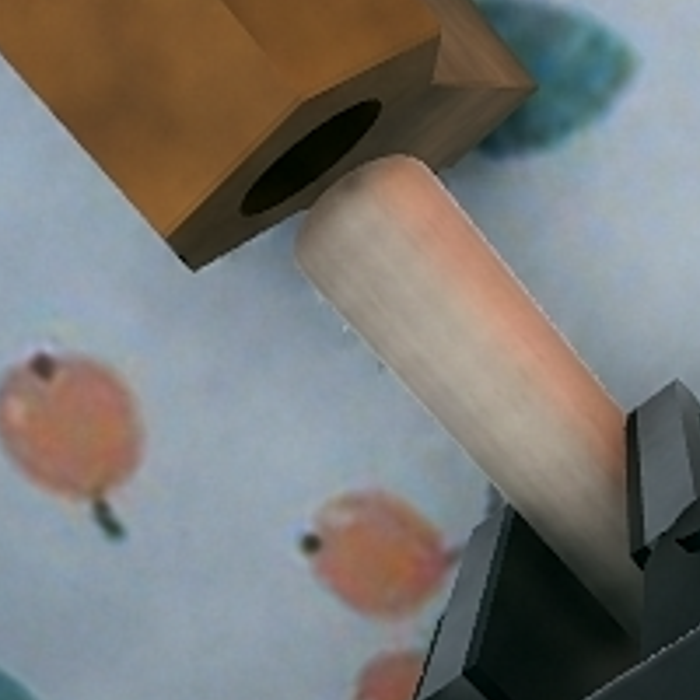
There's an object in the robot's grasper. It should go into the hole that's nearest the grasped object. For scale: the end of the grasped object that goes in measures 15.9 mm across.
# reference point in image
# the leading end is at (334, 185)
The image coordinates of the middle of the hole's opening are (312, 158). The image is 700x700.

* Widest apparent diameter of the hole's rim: 179 px
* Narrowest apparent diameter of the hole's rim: 41 px
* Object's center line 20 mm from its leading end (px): (472, 345)
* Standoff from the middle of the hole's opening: 2.8 mm
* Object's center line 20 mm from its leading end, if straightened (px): (470, 348)

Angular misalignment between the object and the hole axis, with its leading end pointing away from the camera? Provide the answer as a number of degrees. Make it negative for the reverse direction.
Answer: -7

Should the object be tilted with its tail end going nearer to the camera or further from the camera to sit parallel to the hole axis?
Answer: Nearer
